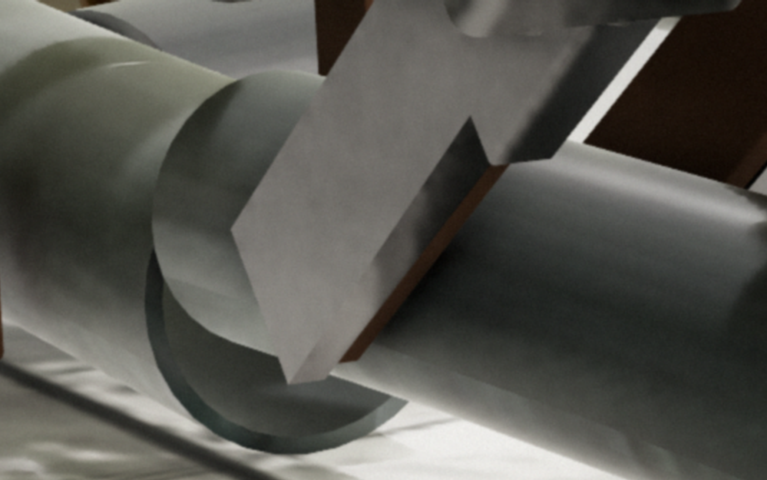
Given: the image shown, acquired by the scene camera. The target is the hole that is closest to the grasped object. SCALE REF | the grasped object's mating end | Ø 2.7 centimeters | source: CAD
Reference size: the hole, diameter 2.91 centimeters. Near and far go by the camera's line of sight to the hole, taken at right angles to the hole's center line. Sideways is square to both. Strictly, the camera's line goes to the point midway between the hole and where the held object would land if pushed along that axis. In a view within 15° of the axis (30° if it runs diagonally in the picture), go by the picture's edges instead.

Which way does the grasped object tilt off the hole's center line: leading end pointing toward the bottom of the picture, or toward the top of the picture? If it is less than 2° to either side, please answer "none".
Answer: down
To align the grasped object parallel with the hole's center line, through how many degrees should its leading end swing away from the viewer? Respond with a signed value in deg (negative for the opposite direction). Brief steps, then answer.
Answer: Leading end at [276, 208]
50 mm back along its center line: [545, 296]
If it were straight, that would be at [477, 308]
The difference has a component of 57.9 px away from the viewer
At about 10.14 px/mm, that's 57.9 / 10.14 = 5.7 mm
Its tail end leans asin(5.7 / 50) = 7° that way, so its leading end points toward the viewer
Answer: 7
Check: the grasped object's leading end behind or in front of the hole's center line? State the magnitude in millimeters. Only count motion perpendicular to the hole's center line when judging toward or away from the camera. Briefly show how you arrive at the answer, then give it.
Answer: Leading end at [276, 208], hole at [302, 288]
Gap along the axis ≈ 2.8 mm
Pushed straight in, it lands at [265, 203]
Its miss has a component of 71.5 px toward the viewer
Scale that way ≈ 9.47 px/mm
Offset = 71.5 / 9.47 = 7.6 mm
Answer: in front, 7.6 mm
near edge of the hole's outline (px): [177, 224]
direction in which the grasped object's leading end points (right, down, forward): [-0.51, -0.21, 0.83]
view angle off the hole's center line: 24°
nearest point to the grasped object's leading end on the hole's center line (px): [312, 293]
